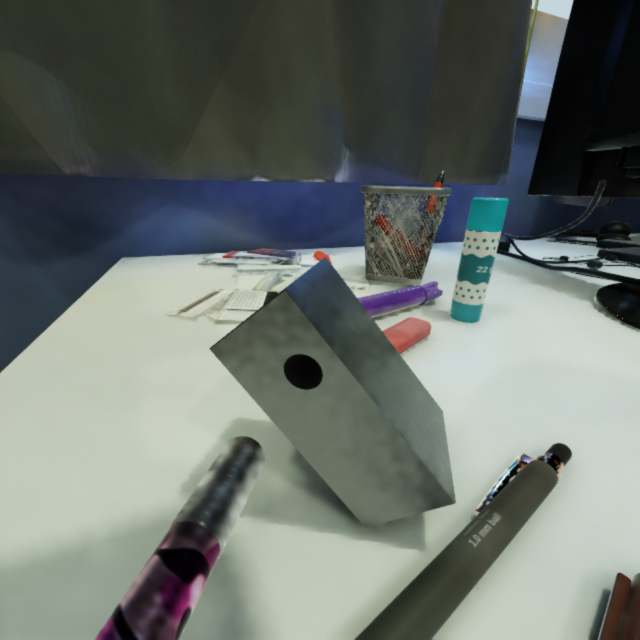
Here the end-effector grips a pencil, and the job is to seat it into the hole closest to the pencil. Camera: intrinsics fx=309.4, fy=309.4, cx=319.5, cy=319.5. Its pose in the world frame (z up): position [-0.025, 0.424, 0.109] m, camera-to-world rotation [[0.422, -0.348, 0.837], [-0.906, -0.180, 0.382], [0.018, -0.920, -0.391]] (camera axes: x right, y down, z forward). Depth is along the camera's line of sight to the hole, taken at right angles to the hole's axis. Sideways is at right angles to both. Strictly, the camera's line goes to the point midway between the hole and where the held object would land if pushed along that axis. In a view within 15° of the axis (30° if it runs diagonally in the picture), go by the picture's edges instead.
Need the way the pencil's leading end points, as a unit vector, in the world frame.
[0.96, 0.26, -0.11]

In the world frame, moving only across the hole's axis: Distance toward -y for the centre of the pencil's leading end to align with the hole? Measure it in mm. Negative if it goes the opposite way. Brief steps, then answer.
Move to the right ≈ 1.6 mm, along [0.15, -0.88, -0.45]
Move further from the camera ≈ 1.0 mm, along [-0.08, 0.44, -0.89]
y: 1.6 × -0.88 + 1.0 × 0.44 = -1.0 mm
Final answer: 1.0

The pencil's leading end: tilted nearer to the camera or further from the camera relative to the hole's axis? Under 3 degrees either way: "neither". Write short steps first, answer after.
If it were straight, the pencil would be seen about 53° from end-on
It's seen about 45° from end-on
Its rear end leans 53 - 45 = 8° nearer to the camera, so its leading end points further from the camera
Final answer: Further

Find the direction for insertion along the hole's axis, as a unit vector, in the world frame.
[0.99, 0.17, 0.00]

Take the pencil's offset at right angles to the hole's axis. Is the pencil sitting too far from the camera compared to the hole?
No

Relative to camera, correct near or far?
Far
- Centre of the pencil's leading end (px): (246, 451)
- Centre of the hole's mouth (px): (302, 372)
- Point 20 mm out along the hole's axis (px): (276, 417)
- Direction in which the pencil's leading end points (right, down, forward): [0.17, -0.28, 0.94]
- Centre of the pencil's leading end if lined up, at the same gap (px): (251, 459)
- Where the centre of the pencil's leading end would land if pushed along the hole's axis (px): (299, 366)
